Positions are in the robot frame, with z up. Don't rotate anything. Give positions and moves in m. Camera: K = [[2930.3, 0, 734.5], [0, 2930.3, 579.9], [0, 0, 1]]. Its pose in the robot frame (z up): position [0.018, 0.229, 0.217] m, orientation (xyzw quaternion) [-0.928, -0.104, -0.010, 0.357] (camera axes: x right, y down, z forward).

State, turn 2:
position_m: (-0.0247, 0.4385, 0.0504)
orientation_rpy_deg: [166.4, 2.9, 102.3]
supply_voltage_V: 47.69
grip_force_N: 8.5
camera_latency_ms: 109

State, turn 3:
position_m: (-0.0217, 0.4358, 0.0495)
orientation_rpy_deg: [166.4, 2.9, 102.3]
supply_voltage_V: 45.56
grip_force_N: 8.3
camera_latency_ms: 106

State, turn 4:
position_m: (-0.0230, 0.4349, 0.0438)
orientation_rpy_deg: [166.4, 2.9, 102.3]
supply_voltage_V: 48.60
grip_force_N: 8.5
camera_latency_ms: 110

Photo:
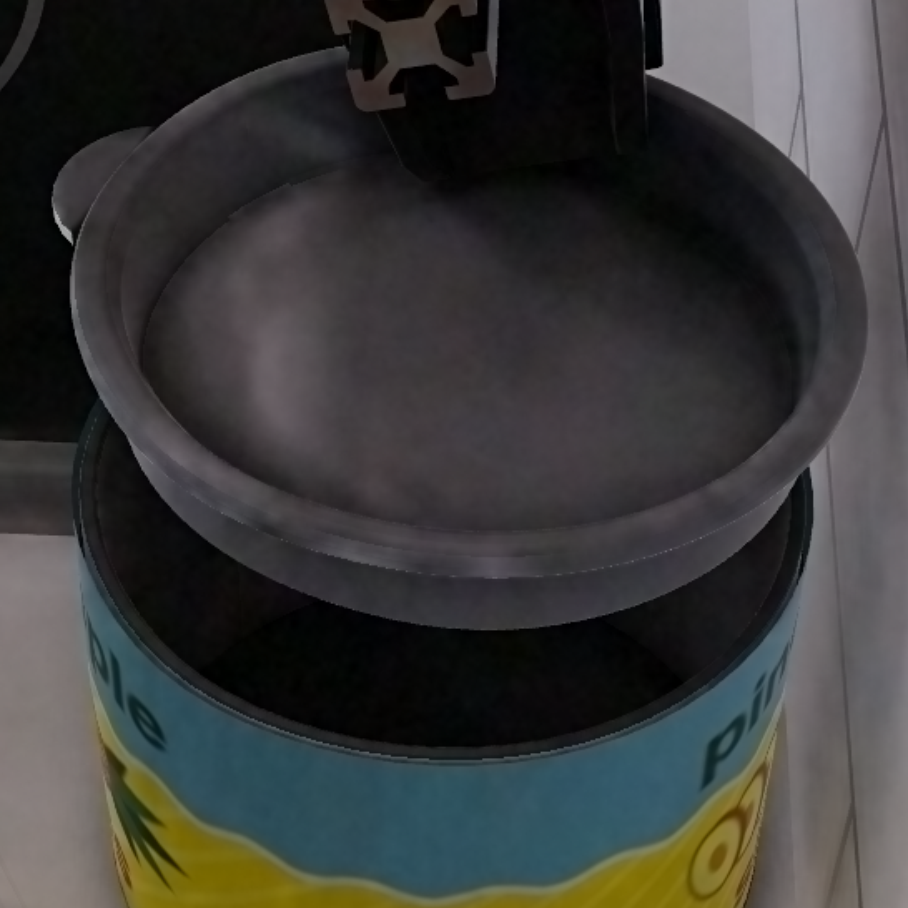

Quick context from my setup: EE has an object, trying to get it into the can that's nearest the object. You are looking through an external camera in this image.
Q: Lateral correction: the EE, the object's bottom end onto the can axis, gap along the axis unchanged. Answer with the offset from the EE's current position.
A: (-0.0009, -0.0037, 0.0000)
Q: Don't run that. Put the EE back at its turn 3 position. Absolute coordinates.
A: (-0.0217, 0.4358, 0.0495)
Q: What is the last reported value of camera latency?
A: 110 ms
